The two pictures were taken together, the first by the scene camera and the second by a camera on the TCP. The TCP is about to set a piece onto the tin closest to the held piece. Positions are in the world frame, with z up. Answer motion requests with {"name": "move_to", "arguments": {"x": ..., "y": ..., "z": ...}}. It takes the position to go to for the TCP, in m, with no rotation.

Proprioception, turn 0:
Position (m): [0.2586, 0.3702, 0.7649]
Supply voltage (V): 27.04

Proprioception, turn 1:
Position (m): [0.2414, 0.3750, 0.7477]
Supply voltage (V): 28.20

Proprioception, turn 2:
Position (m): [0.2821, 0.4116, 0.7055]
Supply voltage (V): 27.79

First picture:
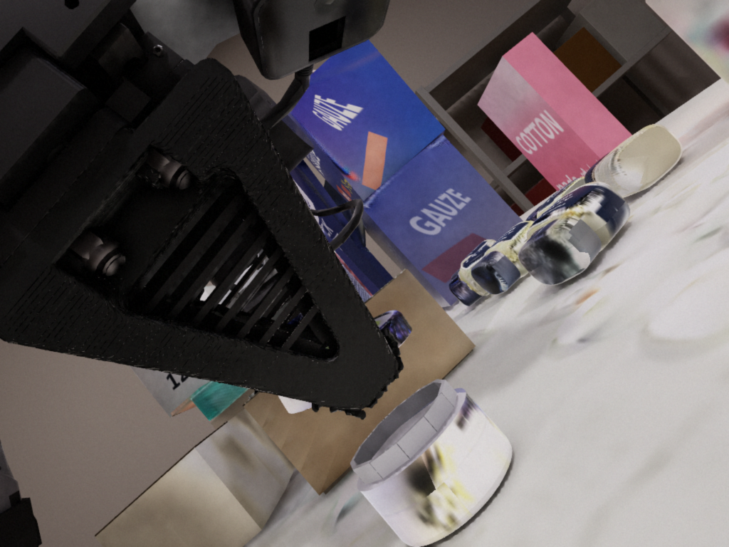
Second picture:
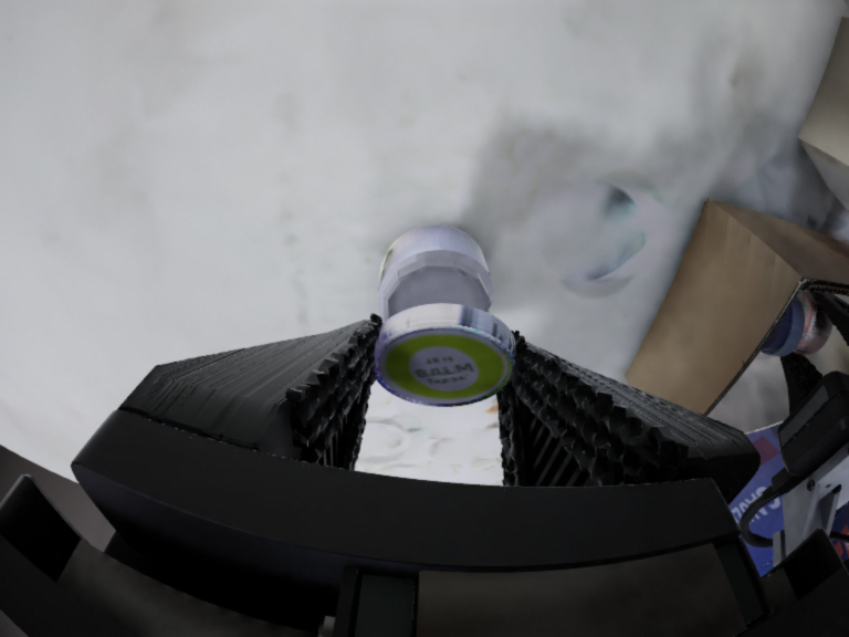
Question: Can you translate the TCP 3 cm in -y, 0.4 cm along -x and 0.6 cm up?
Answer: {"name": "move_to", "arguments": {"x": 0.2781, "y": 0.3816, "z": 0.7115}}
